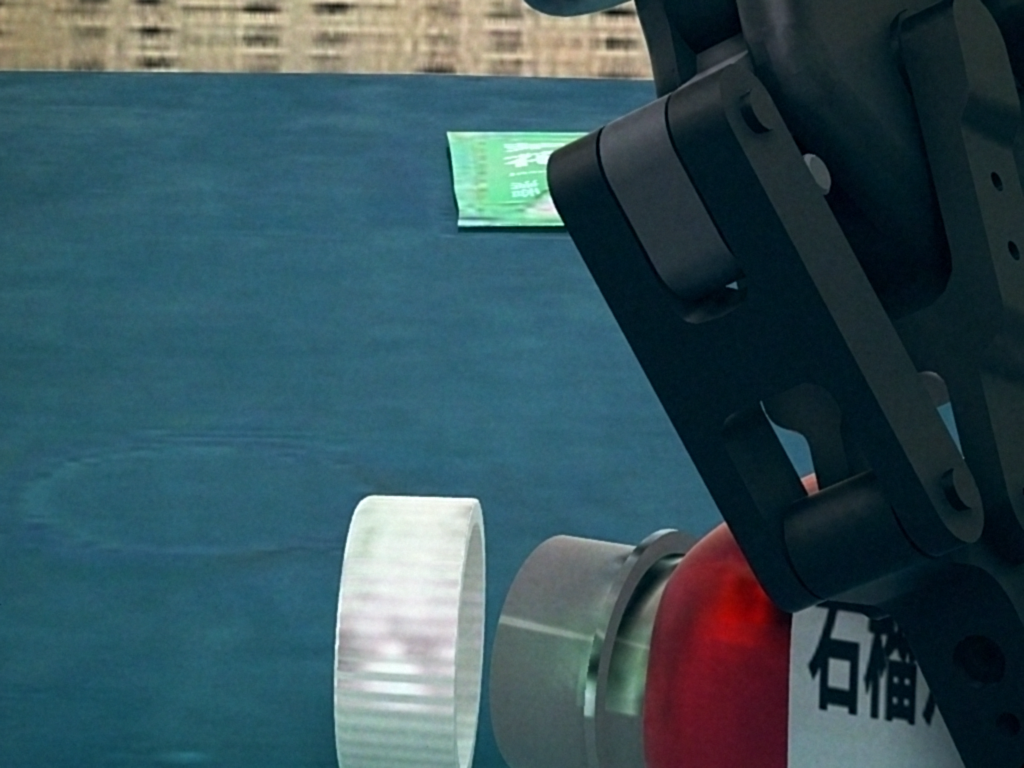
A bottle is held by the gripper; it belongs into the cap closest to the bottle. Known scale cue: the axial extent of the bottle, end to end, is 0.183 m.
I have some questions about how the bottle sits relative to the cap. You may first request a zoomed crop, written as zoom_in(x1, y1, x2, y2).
zoom_in(270, 138, 900, 768)
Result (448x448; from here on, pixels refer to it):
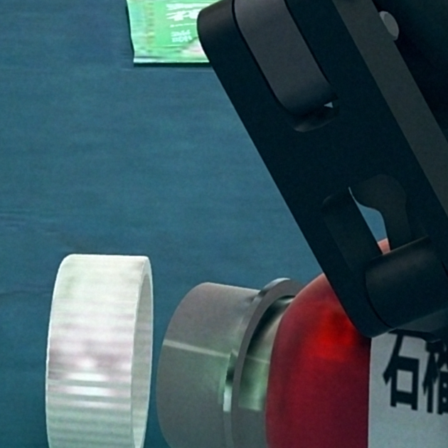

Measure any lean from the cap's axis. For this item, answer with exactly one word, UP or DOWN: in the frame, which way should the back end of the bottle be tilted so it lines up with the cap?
UP

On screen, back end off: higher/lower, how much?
Lower, 6°

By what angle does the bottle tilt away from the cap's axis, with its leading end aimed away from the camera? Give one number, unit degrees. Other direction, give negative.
22

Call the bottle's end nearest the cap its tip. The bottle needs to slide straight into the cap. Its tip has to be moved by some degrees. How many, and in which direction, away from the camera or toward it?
22 degrees, toward the camera.
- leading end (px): (197, 368)
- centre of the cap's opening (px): (142, 362)
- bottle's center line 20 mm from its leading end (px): (291, 384)
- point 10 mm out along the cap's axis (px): (194, 364)
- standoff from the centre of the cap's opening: 10.5 mm
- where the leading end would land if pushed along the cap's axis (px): (142, 365)
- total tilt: 23 degrees
